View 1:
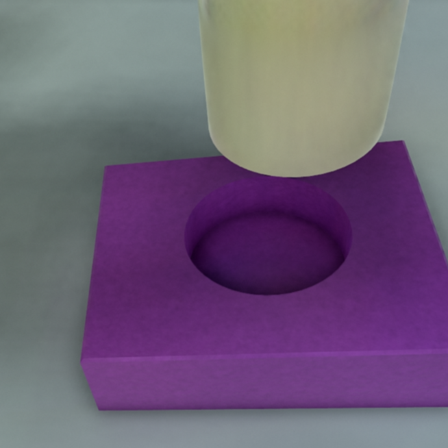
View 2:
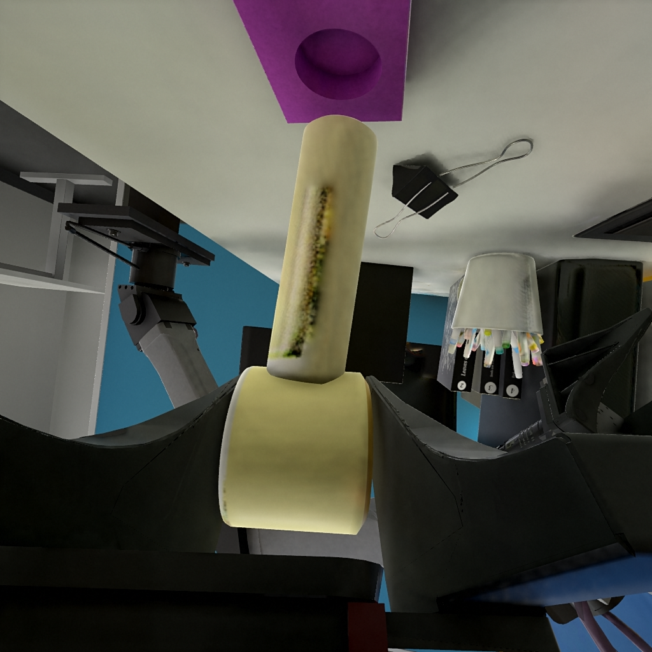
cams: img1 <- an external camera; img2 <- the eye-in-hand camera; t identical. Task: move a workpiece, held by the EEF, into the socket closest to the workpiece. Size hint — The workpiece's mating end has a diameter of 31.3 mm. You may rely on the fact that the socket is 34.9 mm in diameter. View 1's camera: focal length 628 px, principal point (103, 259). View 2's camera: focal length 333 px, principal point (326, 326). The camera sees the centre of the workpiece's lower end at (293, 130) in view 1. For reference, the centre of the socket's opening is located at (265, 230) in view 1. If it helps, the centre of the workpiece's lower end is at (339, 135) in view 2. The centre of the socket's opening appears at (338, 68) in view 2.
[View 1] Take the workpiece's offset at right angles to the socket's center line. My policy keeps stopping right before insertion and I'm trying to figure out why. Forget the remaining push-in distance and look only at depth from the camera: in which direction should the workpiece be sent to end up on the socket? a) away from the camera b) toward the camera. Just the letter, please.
b
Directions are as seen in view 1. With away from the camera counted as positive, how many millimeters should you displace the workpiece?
-3 mm
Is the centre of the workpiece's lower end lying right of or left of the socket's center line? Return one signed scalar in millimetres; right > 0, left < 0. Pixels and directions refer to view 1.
5
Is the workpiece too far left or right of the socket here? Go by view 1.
right
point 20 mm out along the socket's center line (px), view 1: (266, 159)
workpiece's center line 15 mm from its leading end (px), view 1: (296, 60)
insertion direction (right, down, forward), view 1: [0.18, 0.65, 0.74]
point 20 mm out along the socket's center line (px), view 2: (333, 117)
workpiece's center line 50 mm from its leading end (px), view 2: (327, 255)
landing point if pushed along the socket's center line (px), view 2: (345, 78)
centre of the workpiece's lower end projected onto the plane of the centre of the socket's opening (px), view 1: (288, 221)
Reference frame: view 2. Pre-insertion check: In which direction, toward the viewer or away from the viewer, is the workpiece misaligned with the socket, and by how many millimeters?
Away from the viewer, 4 mm
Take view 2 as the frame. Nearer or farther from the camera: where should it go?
nearer
